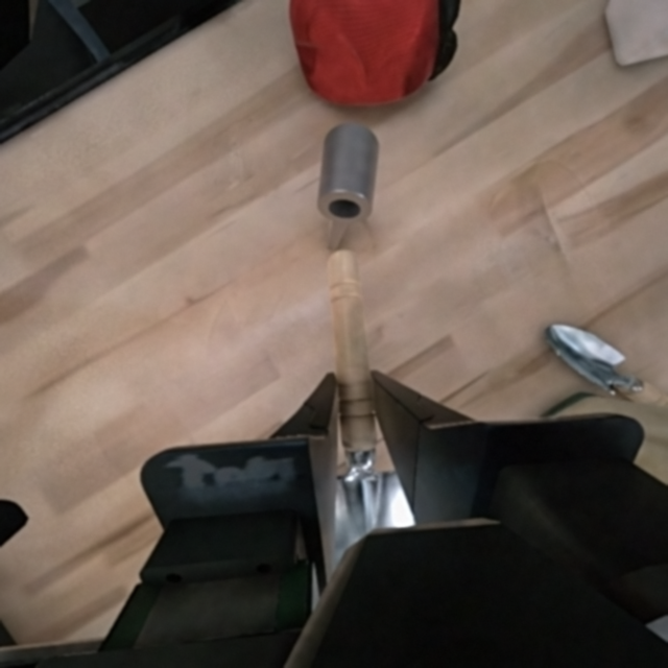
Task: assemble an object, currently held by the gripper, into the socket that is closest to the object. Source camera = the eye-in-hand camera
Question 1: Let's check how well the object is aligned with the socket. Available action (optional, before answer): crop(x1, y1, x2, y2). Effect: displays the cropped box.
crop(220, 160, 450, 390)
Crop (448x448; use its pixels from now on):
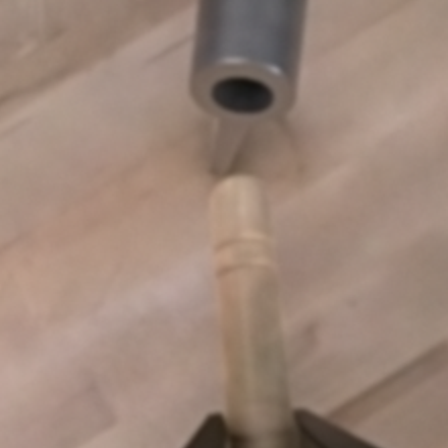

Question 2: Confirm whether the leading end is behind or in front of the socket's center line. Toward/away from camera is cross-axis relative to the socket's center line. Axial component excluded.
behind

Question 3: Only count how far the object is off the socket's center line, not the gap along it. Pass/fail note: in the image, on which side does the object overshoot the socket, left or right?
Right

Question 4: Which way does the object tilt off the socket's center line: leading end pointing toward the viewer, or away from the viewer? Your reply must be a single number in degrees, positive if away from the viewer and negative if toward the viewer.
12

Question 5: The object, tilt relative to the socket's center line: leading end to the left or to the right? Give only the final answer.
left

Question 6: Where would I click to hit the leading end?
x=238, y=186

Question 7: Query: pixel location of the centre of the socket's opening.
x=242, y=96

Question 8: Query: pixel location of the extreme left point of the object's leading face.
x=212, y=187

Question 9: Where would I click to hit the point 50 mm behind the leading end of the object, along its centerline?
x=253, y=360

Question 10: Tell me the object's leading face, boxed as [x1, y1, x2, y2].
[212, 171, 264, 200]

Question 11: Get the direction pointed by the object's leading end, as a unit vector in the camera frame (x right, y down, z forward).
[-0.07, -0.98, 0.20]

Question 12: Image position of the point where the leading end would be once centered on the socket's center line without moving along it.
x=232, y=183

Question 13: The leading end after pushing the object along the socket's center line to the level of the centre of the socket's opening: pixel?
x=248, y=101
